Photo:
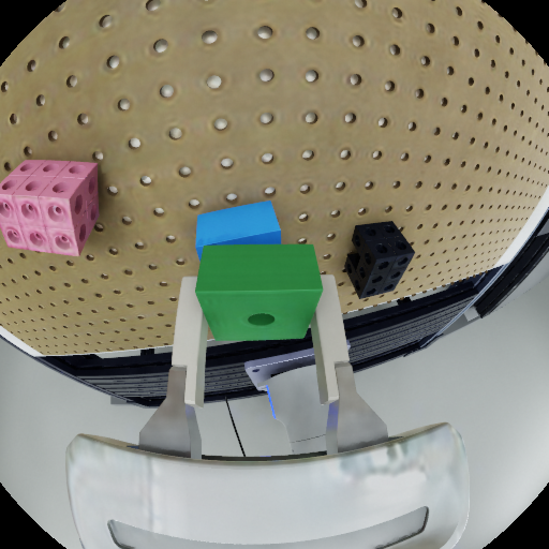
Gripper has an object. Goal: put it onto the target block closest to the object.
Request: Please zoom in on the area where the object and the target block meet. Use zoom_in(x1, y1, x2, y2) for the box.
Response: zoom_in(150, 140, 350, 340)
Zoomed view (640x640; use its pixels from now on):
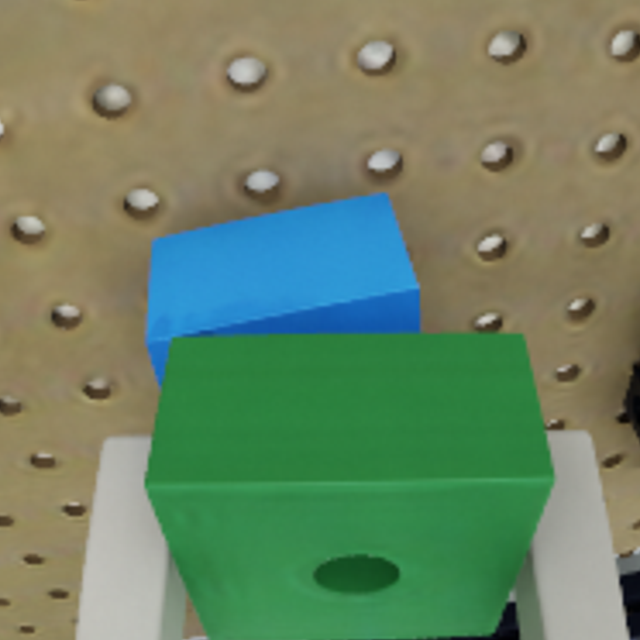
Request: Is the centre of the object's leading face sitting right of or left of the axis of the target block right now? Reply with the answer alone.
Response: Right
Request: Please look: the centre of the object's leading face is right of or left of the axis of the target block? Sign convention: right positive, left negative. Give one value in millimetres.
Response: 9.9
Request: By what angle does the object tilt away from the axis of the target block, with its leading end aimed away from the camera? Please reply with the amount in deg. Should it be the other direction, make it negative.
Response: 0
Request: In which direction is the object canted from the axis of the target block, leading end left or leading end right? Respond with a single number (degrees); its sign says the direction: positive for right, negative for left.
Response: 8
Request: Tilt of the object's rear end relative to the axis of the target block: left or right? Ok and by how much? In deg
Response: Left, 8°
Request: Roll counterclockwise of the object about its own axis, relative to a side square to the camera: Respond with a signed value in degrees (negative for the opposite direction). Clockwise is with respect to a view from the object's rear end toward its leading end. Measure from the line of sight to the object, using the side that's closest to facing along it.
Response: 0
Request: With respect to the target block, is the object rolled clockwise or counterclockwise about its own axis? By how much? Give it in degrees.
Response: Clockwise, 5°
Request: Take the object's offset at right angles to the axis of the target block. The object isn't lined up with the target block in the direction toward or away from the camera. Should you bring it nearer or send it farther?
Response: Farther
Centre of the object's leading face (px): (348, 439)
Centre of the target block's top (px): (296, 424)
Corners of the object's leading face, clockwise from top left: (169, 335), (524, 331), (479, 515), (218, 520)
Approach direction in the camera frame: [-0.20, -0.77, 0.61]
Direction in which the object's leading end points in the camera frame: [-0.05, -0.79, 0.61]
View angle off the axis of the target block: 51°
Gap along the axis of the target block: 8.5 mm
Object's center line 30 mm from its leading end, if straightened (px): (374, 570)
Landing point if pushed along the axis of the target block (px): (341, 408)
